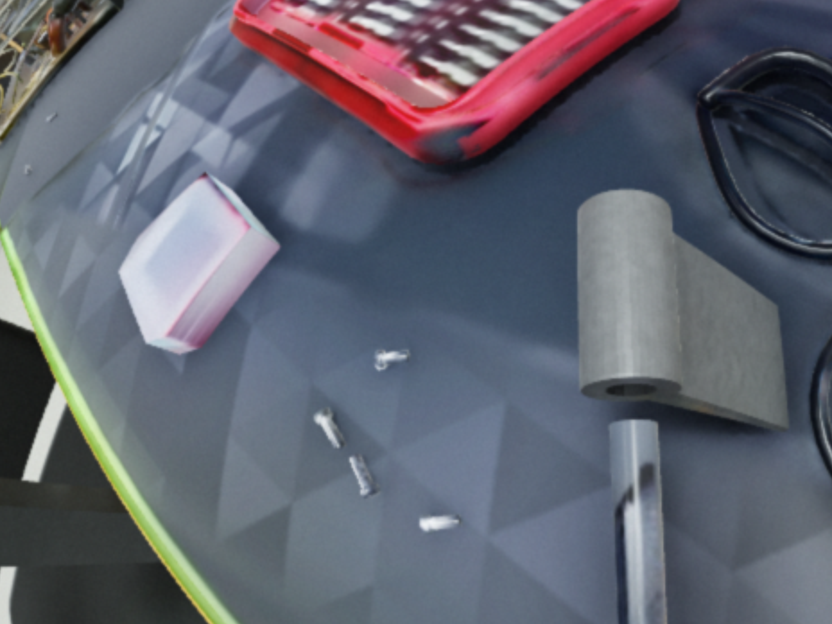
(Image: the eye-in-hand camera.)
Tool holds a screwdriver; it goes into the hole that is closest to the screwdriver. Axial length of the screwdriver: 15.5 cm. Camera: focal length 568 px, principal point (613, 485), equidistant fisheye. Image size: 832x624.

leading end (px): (633, 424)
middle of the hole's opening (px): (631, 390)
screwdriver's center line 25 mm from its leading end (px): (641, 594)
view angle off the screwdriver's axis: 79°
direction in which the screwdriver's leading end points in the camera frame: [-0.04, -1.00, 0.08]
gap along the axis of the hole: 5 mm
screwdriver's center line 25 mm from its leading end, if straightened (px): (638, 594)
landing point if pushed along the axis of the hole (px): (631, 388)
